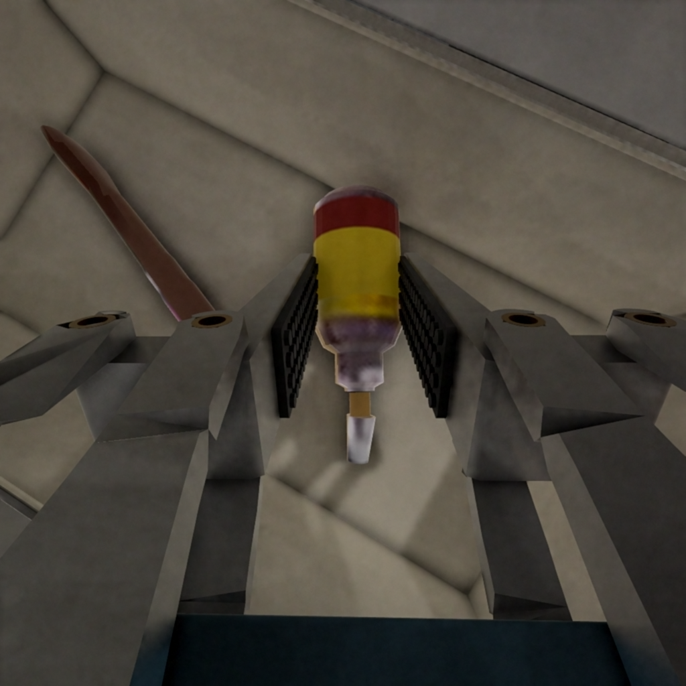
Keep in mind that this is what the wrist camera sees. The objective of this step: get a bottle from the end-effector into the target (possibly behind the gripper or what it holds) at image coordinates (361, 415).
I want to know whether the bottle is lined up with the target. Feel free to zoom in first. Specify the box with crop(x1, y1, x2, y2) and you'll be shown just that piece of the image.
crop(320, 320, 430, 430)
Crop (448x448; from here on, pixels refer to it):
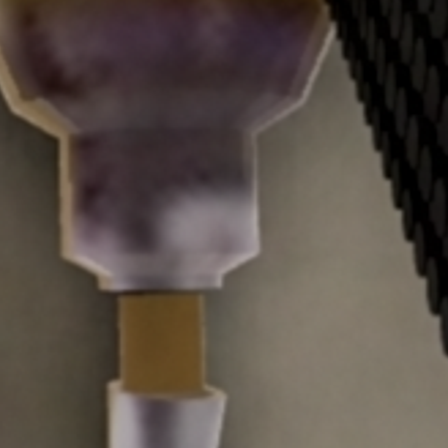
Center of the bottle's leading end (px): [163, 389]
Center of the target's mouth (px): [166, 390]
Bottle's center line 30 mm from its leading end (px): [156, 52]
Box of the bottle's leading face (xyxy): [121, 385, 205, 393]
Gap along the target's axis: 0.6 mm
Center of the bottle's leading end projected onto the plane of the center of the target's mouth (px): [162, 395]
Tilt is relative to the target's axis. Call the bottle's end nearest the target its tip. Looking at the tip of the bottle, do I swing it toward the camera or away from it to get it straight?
Away
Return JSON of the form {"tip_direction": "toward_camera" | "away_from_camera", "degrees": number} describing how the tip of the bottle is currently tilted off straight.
{"tip_direction": "toward_camera", "degrees": 4}
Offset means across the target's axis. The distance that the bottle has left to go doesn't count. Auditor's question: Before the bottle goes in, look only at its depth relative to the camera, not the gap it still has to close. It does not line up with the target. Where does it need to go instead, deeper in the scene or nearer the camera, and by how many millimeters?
Deeper in the scene, 3.4 mm
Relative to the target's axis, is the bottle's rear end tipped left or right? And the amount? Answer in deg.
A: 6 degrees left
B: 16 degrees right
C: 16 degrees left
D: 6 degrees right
A
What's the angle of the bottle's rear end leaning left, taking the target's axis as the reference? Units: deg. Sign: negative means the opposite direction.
+6
